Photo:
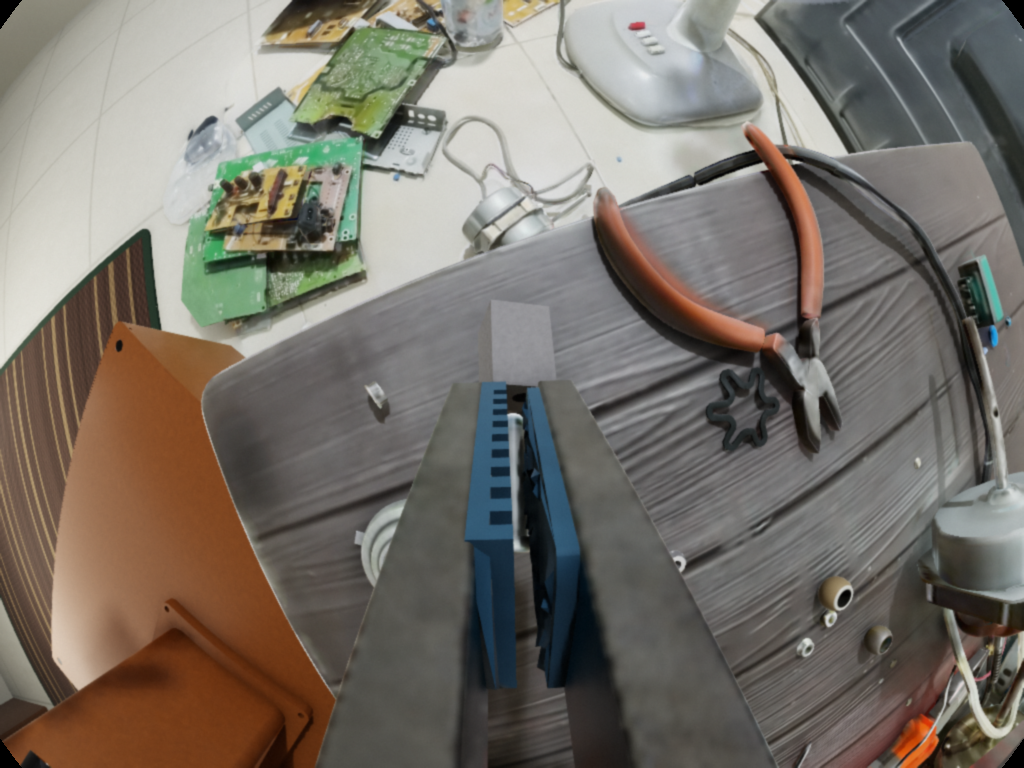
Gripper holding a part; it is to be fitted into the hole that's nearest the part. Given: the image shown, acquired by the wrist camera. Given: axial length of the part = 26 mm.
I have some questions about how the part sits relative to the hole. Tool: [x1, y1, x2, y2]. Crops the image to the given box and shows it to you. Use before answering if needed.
[340, 300, 650, 610]
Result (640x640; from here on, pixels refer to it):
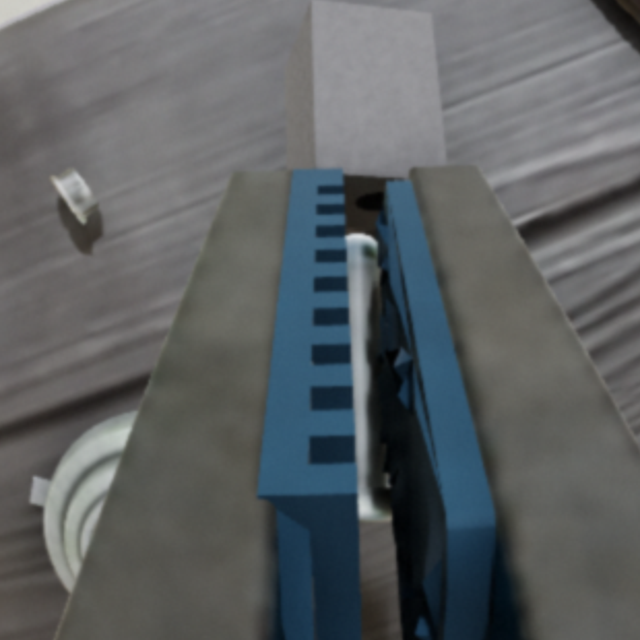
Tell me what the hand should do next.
Move the part 2.5 mm to the right and 4.7 mm away from the viewer. Then guide it straight in.
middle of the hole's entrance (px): [379, 201]
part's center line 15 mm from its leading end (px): [360, 397]
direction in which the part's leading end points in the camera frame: [-0.03, -0.91, 0.42]
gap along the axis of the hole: 5.7 mm
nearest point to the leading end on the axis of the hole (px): [382, 254]
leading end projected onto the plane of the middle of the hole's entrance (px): [353, 184]
